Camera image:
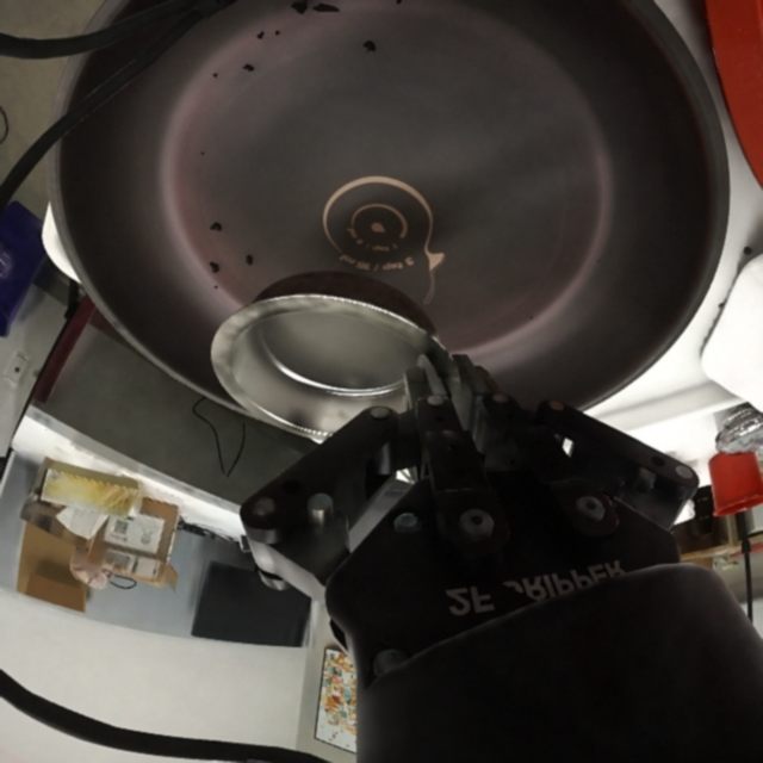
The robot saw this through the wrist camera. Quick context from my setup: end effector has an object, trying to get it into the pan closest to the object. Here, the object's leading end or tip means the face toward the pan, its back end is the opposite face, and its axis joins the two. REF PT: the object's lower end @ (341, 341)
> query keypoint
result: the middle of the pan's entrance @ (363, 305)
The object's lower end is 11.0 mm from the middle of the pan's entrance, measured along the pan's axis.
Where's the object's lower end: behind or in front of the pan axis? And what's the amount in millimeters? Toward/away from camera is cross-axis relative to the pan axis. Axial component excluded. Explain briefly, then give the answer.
Leading end at (341, 341), pan at (363, 305)
Gap along the axis ≈ 11.0 mm
Pushed straight in, it lands at (345, 322)
Its miss has a component of 19.4 px away from the viewer
Scale that way ≈ 1.47 px/mm
Offset = 19.4 / 1.47 = 13.2 mm
Final answer: behind, 13.2 mm

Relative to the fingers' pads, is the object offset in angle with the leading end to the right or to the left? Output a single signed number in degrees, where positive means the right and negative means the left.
+8

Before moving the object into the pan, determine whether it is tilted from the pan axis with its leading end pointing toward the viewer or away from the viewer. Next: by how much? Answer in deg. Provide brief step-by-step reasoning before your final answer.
If it were straight, the object would be seen about 54° from end-on
It's seen about 51° from end-on
Its back end leans 54 - 51 = 3° toward the viewer, so its leading end points away from the viewer
Final answer: away, 3°

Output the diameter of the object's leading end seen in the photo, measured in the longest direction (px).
186 px

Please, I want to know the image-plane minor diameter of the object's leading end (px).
120 px

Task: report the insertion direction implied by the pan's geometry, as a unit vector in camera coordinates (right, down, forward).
[0.10, -0.85, 0.52]

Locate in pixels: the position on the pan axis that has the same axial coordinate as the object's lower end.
(359, 325)
